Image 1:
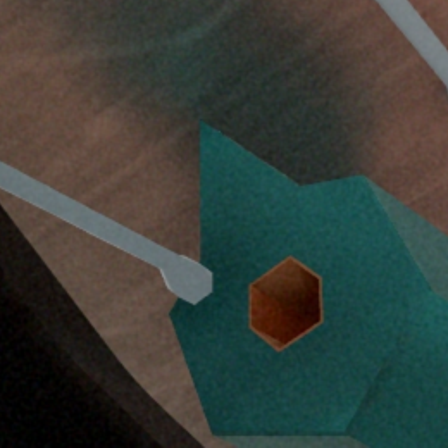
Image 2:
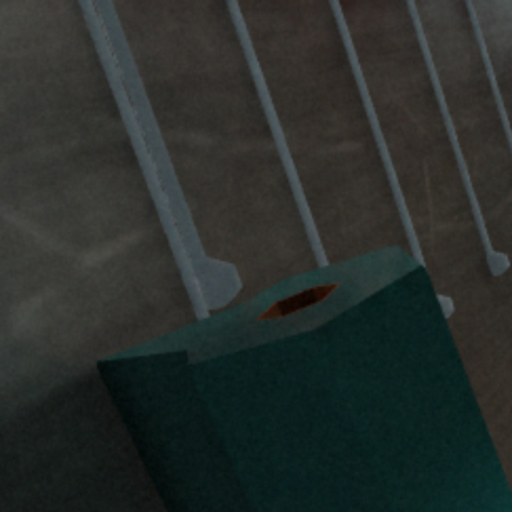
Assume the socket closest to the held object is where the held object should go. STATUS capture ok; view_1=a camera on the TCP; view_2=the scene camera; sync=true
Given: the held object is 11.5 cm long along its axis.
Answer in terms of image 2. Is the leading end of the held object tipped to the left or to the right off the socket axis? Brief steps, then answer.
Leading end at (226, 303)
20 mm back along its center line: (162, 128)
If it were straight, that would be at (150, 132)
The difference has a component of 12.4 px to the right
At about 9.45 px/mm, that's 12.4 / 9.45 = 1.3 mm
Its tail end leans asin(1.3 / 20) = 4° that way, so its leading end points to the left
=> left
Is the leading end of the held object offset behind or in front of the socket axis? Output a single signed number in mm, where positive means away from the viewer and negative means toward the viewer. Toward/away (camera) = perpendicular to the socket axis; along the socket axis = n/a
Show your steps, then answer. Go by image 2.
Image 2: leading end at (226, 303), socket at (298, 301)
Image 1: leading end at (203, 287), socket at (284, 302)
Let g be the gap along the axis, d the offset away from image 2's camera, and s the offset to the right in image 2
s ≈ -7.6 mm
In image 2 it looks 2.9 mm out along the axis: 0.98 g + 0.21 d + 0.01 s = 2.9
In image 1 it looks 3.2 mm across the axis (down is positive): -1.0 d - 0.02 s = 3.2
Solving: g = 3.7 mm, d = -3.0 mm
=> -3.0
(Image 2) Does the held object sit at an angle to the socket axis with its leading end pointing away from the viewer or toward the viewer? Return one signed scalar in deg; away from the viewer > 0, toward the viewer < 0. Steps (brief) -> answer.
If it were straight, the held object would be seen about 79° from end-on
It's seen about 77° from end-on
Its tail end leans 79 - 77 = 2° toward the viewer, so its leading end points away from the viewer
=> 2
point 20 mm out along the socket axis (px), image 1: (163, 230)
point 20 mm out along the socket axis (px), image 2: (228, 135)
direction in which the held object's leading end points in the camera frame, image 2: [0.31, 0.88, 0.36]
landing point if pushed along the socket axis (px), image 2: (239, 333)
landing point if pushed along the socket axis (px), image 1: (223, 299)
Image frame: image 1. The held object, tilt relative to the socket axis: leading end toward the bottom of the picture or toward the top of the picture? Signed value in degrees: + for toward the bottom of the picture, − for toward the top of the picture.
-2
